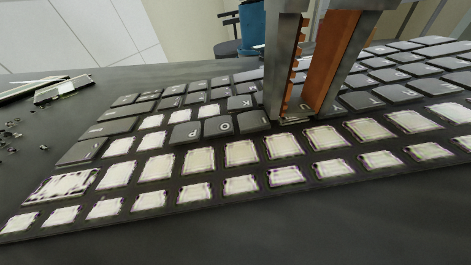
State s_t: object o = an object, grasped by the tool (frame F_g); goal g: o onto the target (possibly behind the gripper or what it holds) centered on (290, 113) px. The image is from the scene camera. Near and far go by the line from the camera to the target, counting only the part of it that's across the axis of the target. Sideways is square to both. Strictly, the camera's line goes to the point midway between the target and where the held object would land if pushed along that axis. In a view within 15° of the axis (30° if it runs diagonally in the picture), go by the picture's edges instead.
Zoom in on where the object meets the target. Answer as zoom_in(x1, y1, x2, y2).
zoom_in(250, 60, 350, 160)
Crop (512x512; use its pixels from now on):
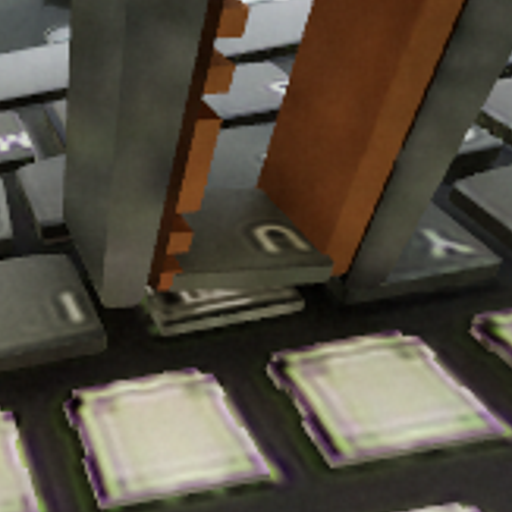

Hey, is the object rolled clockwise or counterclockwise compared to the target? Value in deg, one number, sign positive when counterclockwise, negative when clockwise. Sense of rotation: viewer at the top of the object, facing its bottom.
-2

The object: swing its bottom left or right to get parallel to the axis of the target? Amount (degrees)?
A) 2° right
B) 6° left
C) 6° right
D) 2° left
C

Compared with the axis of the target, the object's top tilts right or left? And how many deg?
right, 6°

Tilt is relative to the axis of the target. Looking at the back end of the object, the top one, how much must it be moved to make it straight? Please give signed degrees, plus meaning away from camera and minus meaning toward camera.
-5°

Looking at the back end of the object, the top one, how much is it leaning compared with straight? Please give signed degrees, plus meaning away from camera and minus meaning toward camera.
+5°

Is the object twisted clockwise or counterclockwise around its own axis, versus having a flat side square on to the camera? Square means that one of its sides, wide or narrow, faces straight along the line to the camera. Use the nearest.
counterclockwise
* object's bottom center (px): [218, 243]
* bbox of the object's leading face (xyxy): [121, 201, 330, 292]
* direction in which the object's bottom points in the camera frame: [0.02, 0.75, 0.66]
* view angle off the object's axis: 60°
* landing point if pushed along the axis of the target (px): [213, 273]
